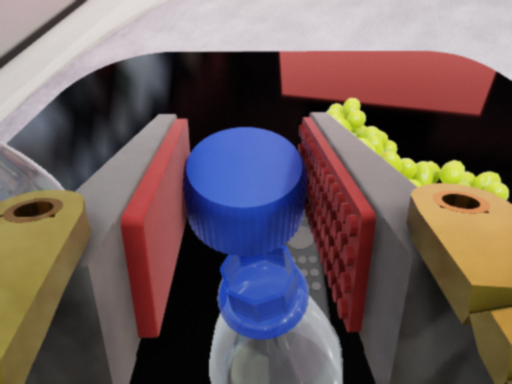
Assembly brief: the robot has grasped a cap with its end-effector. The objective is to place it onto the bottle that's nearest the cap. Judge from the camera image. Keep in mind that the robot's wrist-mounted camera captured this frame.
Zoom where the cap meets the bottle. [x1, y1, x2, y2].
[110, 130, 320, 340]
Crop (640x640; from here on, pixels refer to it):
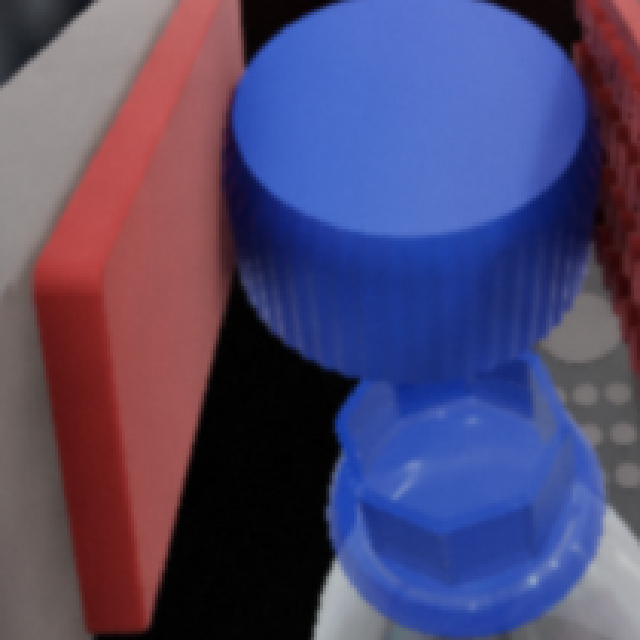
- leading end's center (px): (413, 237)
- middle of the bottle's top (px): (451, 423)
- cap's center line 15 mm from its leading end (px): (409, 111)
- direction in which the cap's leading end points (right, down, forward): [0.00, 0.68, 0.74]
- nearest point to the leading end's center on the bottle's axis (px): (414, 235)
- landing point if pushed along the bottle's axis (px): (450, 425)
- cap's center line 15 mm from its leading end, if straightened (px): (390, 114)

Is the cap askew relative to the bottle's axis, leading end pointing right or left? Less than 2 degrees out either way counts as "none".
left

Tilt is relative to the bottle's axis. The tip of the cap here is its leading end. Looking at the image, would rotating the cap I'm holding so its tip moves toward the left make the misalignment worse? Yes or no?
Yes

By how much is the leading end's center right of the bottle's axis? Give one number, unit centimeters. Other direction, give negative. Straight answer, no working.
-0.01
